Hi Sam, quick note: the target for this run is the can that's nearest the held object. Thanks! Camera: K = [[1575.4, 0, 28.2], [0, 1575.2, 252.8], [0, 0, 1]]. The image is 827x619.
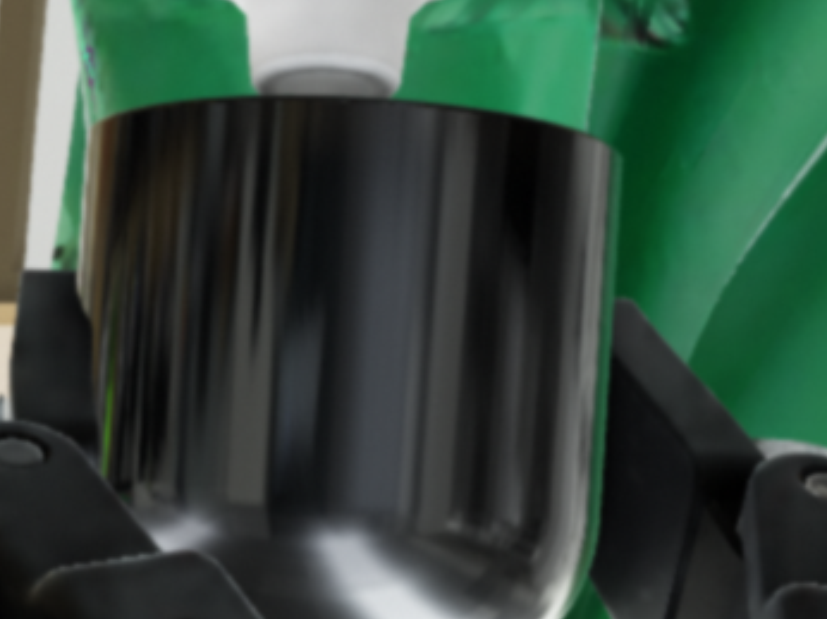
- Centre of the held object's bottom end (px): (345, 153)
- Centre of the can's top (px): (324, 90)
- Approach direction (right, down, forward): [0.08, -0.97, 0.23]
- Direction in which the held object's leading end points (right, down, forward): [0.09, -0.99, 0.11]
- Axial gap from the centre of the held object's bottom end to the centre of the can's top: 8 mm
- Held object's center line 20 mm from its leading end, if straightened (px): (338, 344)
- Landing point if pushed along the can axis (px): (348, 84)
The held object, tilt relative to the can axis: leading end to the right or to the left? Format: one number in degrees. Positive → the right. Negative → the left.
1.4
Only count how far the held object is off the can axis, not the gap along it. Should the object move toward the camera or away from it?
away
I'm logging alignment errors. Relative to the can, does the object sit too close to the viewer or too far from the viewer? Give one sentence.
It sits too close to the viewer.
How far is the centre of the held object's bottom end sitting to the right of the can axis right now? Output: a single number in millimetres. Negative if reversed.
2
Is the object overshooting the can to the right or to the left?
right
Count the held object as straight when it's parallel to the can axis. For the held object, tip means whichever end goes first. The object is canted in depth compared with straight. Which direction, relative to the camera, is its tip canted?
Toward the camera
